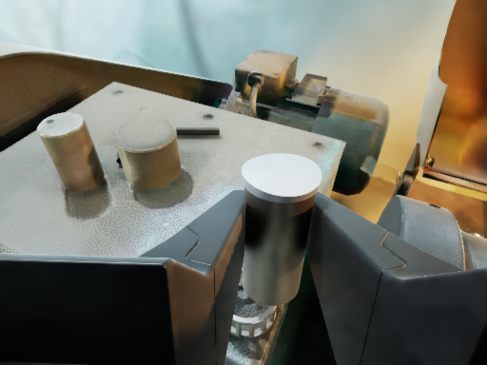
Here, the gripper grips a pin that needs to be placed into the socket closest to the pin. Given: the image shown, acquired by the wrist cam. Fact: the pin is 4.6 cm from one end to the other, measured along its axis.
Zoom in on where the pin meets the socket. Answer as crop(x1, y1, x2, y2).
crop(170, 125, 410, 365)
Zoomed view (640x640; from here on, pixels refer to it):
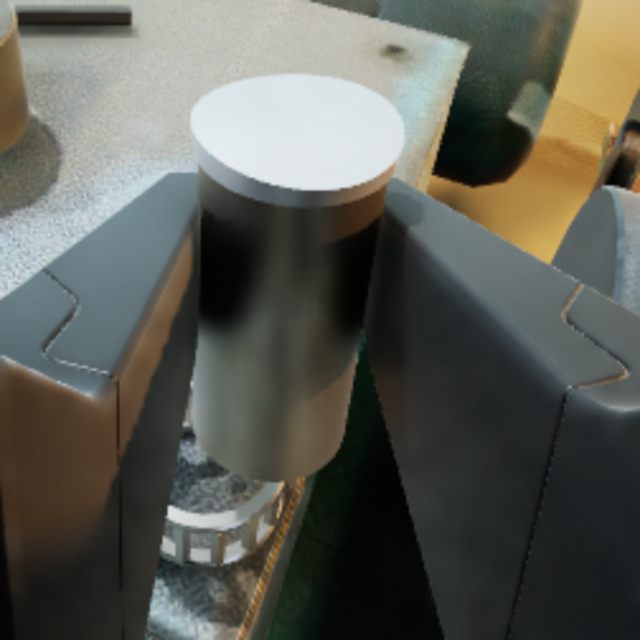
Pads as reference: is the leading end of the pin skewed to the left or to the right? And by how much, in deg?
0 degrees
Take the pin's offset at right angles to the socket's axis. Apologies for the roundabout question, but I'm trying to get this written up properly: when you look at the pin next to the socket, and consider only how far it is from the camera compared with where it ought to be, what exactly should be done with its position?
Move it farther from the camera
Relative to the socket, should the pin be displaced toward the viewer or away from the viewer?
Away from the viewer
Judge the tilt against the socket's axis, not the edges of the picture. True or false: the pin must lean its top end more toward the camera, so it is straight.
True
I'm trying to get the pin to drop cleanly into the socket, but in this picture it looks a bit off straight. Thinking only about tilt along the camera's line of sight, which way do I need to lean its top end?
Toward the camera
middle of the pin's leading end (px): (267, 419)
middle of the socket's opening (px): (205, 446)
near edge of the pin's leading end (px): (263, 485)
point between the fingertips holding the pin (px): (268, 216)
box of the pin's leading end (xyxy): [191, 362, 344, 485]
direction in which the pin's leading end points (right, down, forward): [-0.02, 0.83, 0.56]
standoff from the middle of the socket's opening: 15.9 mm
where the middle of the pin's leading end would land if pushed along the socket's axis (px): (259, 477)
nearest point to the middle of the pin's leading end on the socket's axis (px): (208, 386)
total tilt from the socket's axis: 9 degrees
